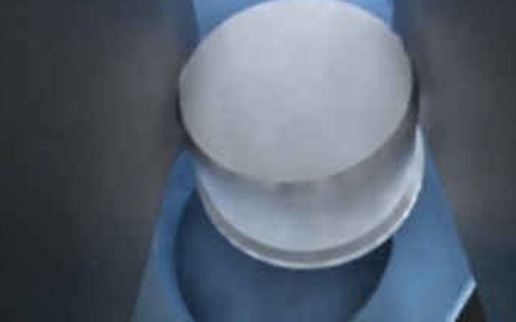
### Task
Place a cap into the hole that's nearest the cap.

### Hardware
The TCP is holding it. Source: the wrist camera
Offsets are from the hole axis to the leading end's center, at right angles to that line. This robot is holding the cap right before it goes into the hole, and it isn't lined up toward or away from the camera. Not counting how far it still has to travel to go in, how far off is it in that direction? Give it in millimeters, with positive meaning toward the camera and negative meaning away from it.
-5 mm
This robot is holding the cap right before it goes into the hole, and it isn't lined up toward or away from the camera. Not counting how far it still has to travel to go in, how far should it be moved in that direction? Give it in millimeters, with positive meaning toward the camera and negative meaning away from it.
+5 mm
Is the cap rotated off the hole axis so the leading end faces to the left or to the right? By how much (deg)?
1 degree left
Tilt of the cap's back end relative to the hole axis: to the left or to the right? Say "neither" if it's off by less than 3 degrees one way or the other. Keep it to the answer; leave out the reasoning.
neither
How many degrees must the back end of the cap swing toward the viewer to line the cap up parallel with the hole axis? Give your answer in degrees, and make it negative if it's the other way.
4
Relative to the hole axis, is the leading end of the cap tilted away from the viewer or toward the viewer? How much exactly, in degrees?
4 degrees toward
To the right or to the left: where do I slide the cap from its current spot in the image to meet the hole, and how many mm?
To the left, 7 mm
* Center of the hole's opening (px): (271, 208)
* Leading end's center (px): (307, 151)
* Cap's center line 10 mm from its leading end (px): (299, 110)
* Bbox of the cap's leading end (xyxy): [197, 65, 422, 267]
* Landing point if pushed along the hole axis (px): (309, 162)
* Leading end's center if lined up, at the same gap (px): (267, 198)
